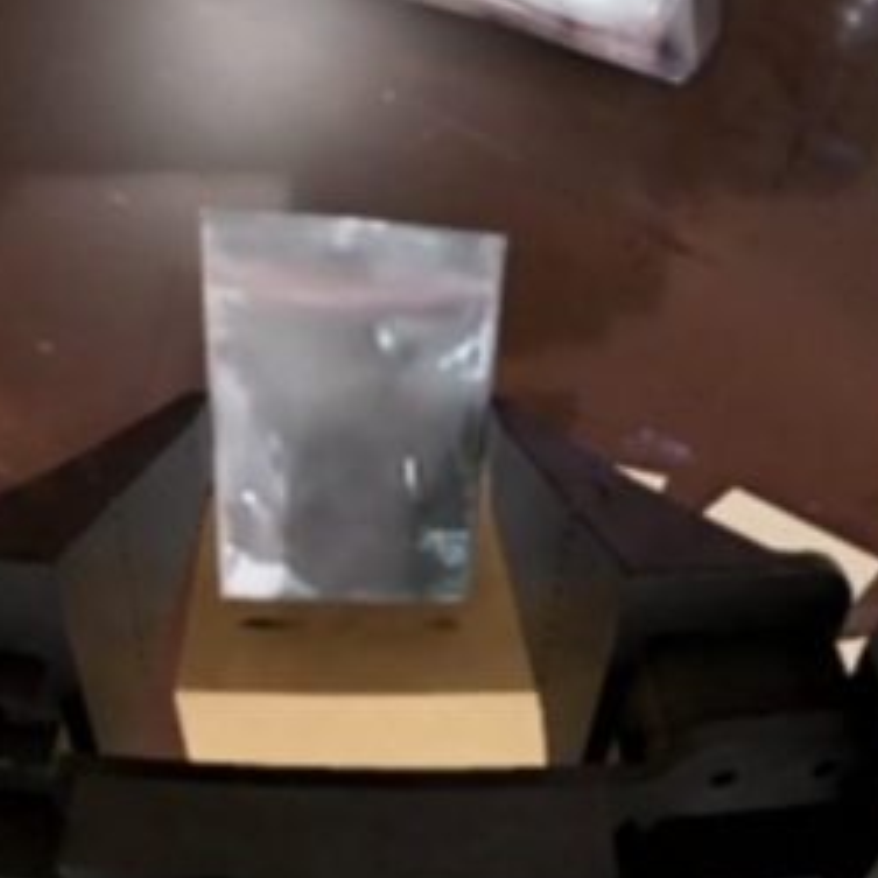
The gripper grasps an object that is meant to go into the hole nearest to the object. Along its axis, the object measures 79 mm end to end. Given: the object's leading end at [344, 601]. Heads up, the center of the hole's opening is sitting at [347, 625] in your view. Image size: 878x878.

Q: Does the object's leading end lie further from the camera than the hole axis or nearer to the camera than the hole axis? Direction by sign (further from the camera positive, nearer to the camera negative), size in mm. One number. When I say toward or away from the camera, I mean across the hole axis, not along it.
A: -16.3
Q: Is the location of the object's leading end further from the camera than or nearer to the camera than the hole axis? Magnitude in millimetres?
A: Nearer, 16.3 mm
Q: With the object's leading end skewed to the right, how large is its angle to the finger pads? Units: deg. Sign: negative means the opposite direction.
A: 1
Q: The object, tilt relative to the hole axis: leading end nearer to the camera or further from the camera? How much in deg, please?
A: Nearer, 8°
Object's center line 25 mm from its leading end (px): [343, 495]
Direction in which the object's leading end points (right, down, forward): [-0.01, 0.92, 0.40]
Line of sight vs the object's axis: 50°
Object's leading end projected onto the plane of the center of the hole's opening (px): [346, 683]
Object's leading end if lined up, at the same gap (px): [345, 542]
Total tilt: 8°
